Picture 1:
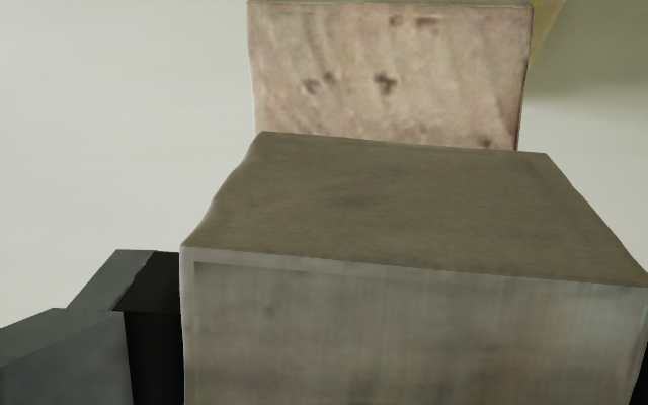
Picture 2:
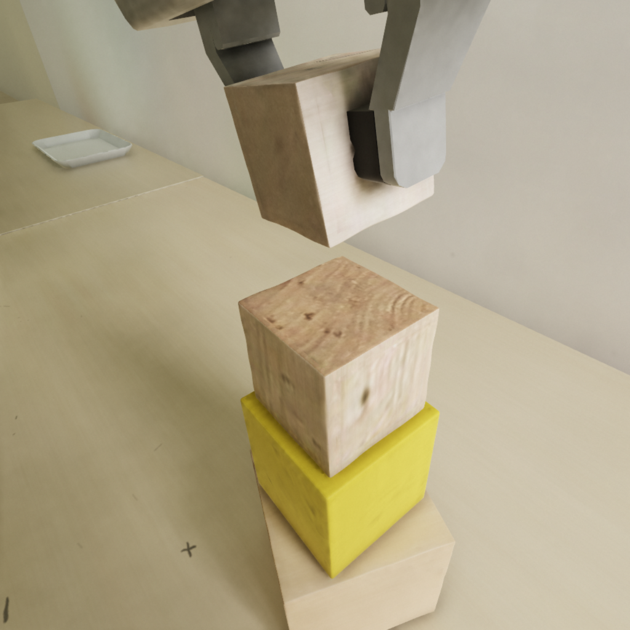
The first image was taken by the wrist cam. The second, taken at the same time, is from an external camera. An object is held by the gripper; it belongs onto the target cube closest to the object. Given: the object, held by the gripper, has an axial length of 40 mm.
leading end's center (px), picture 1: [387, 270]
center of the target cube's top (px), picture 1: [380, 141]
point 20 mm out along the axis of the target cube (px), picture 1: [364, 185]
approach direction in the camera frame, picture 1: [0.20, -0.43, 0.88]
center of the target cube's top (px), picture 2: [335, 304]
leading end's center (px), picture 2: [343, 207]
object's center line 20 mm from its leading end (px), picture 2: [332, 142]
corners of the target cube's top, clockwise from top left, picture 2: [235, 301], [342, 254], [441, 307], [324, 377]
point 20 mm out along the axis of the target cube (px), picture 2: [334, 252]
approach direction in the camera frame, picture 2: [0.05, 0.80, 0.60]
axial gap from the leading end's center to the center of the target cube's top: 30.7 mm
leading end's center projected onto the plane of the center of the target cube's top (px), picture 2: [344, 288]
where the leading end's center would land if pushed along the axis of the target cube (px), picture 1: [406, 185]
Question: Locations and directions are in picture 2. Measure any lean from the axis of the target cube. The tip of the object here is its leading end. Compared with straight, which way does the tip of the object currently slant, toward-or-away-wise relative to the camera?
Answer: Toward the camera
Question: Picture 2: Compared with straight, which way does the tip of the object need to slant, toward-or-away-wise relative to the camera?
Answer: Away from the camera
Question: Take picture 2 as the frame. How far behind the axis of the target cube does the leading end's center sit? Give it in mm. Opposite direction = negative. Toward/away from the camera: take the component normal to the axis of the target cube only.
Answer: 9.5
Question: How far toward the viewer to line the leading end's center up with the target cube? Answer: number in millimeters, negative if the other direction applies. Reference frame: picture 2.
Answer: 9.5
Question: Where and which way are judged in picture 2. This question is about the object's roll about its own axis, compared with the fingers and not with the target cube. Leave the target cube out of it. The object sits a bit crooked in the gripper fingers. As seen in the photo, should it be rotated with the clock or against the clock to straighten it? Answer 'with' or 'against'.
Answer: against
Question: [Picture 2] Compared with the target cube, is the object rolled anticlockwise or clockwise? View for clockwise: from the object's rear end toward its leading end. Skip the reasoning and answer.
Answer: clockwise
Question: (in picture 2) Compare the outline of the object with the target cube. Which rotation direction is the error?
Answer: Clockwise
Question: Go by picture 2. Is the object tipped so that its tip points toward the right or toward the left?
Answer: Its tip points toward the right.
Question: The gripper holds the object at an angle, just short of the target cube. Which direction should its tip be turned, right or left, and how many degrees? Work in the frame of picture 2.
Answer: Left, 9 degrees
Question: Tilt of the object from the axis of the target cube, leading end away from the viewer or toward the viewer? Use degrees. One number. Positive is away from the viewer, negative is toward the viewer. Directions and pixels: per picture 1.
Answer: 7
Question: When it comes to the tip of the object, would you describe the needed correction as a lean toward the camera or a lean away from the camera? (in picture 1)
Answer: Toward
